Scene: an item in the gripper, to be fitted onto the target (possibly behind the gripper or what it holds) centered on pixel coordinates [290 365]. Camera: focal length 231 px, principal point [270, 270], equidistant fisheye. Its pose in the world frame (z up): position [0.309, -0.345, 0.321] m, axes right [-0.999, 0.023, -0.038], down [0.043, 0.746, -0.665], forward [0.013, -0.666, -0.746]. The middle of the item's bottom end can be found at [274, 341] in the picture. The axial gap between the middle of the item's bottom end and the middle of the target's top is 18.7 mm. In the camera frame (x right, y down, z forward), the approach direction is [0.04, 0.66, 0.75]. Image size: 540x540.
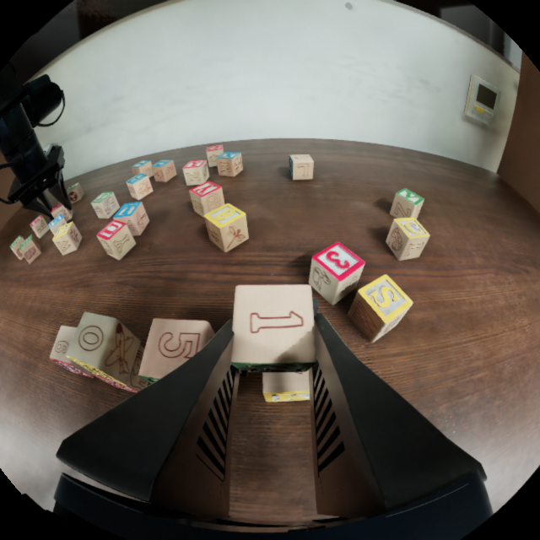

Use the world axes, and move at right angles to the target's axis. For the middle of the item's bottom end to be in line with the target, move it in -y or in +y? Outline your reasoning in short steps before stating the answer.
Move right ≈ 8.7 mm, along [-1.00, 0.08, 0.00]
Move away from the camera ≈ -5.8 mm, along [-0.08, -1.00, 0.00]
y: 8.7 × 0.08 + -5.8 × -1.0 = 6.5 mm
=> +y
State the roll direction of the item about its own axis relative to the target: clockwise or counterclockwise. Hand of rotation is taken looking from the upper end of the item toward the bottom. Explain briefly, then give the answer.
Across its bottom, its midline runs from [243, 340] to [305, 340]
Matched to the target, that would run from [243, 341] to [305, 339]
So it's rolled about 2° clockwise
=> Clockwise
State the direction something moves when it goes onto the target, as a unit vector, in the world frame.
[0.00, 0.00, -1.00]
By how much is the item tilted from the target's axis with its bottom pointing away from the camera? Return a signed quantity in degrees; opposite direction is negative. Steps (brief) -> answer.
If it were straight, the item would be seen about 24° from end-on
It's seen about 13° from end-on
Its upper end leans 24 - 13 = 11° towards the camera, so its bottom points away from the camera
=> 11
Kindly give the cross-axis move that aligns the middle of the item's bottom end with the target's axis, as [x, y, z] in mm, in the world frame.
[-8.2, 6.5, 0.0]
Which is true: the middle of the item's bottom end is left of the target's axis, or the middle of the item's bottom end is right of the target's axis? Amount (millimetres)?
8.7 mm left
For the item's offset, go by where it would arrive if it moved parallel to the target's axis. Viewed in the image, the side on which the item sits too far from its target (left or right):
Left
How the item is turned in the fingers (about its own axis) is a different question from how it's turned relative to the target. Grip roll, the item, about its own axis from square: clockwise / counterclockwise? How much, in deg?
1° clockwise
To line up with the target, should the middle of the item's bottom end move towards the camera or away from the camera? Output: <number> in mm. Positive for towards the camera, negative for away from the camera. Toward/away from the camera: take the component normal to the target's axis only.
5.8
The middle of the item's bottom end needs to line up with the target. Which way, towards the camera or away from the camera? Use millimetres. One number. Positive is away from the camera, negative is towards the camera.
-5.8
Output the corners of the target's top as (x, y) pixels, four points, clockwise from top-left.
[262, 341], [315, 338], [321, 390], [262, 393]
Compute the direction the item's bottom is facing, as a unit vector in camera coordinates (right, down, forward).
[0.03, 0.52, 0.86]
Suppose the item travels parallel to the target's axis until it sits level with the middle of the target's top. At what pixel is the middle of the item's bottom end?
[274, 355]
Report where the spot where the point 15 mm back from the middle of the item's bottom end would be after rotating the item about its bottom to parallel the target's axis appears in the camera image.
[273, 326]
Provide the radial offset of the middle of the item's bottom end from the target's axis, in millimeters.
10.5
